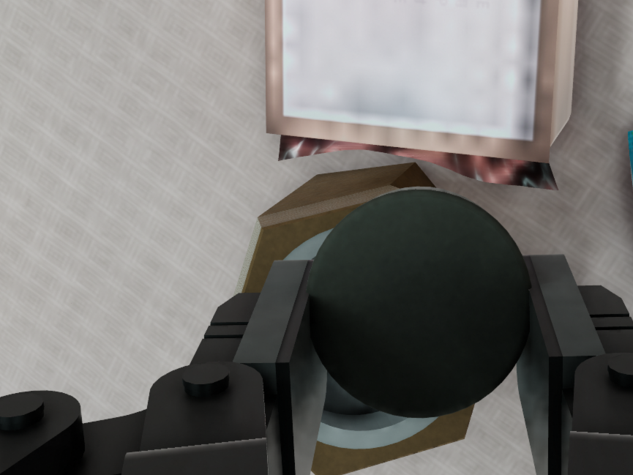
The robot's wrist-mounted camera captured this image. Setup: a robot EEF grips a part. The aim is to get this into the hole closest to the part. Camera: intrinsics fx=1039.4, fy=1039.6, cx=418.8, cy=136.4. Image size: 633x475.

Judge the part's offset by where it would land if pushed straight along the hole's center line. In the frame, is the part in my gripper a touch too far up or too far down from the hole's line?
up
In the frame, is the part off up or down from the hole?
up
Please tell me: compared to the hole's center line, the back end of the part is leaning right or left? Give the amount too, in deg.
11 degrees left
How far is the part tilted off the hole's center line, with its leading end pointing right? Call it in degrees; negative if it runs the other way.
+11
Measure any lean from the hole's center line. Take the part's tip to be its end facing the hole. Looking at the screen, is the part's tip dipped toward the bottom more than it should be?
Yes
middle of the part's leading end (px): (420, 285)
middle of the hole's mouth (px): (365, 336)
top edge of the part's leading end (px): (420, 186)
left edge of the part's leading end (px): (321, 285)
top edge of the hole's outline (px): (365, 241)
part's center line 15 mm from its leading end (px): (419, 296)
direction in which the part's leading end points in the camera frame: [0.01, 0.03, 1.00]
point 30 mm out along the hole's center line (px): (391, 374)
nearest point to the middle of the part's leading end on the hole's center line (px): (394, 379)
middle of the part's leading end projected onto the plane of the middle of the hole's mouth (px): (386, 257)
